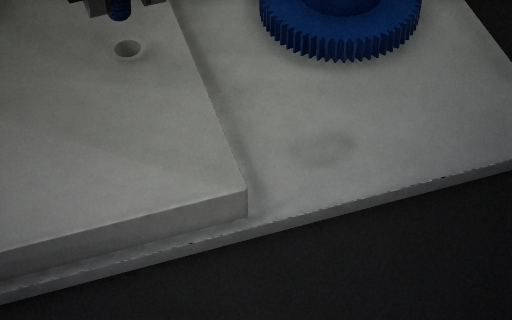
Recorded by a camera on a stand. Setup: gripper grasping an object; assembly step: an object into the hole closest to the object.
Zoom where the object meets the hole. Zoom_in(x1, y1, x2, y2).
zoom_in(70, 0, 210, 140)
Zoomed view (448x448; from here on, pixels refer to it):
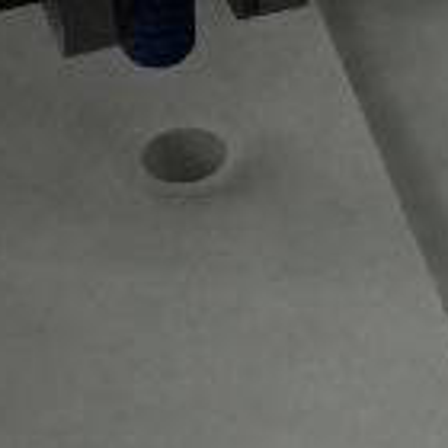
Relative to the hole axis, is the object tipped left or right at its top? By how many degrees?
Right, 3°
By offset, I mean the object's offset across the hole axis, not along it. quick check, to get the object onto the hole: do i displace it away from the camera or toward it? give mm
away from the camera, 5.3 mm
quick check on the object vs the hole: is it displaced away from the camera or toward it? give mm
toward the camera, 5.3 mm
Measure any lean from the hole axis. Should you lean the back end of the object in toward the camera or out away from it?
away
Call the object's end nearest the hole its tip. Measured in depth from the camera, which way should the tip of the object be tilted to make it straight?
Toward the camera
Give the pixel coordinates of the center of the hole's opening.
(184, 153)
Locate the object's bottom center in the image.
(158, 38)
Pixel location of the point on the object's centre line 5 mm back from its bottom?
(156, 9)
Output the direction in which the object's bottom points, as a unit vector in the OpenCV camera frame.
[-0.09, 0.45, 0.89]
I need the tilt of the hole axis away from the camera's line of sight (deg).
50°
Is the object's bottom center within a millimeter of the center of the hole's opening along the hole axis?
No
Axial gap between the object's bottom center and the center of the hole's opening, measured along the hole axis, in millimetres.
20.2 mm
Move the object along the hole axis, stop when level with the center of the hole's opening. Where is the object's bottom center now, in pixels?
(180, 186)
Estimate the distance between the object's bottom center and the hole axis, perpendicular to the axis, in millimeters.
5.4 mm
